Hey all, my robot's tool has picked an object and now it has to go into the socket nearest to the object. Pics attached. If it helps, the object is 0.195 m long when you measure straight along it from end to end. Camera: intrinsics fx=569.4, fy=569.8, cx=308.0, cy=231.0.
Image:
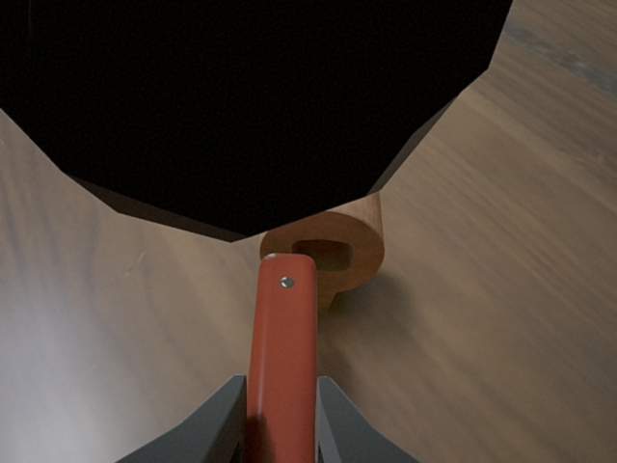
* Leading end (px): [288, 260]
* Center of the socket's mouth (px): [321, 255]
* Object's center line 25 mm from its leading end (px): [285, 326]
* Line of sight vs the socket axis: 48°
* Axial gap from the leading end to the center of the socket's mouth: 6 mm
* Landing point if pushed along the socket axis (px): [289, 245]
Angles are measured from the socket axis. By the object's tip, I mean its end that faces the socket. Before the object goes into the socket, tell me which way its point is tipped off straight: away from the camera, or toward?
Away
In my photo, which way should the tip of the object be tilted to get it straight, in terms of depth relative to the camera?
Toward the camera
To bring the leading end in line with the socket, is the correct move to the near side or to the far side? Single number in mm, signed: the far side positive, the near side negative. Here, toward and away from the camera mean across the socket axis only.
4
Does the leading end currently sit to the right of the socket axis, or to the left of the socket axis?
Left
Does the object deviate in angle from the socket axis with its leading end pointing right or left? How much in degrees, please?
Left, 1°
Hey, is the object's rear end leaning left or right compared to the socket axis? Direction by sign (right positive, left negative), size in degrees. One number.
1
